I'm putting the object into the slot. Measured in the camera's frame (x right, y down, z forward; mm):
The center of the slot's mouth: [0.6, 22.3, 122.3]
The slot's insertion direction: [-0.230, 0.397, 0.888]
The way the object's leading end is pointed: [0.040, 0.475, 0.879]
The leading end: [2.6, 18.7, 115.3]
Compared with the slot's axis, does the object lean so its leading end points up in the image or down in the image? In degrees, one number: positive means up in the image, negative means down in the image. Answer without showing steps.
-4
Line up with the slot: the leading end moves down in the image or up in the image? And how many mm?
0 mm
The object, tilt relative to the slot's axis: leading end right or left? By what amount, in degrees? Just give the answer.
Right, 16°
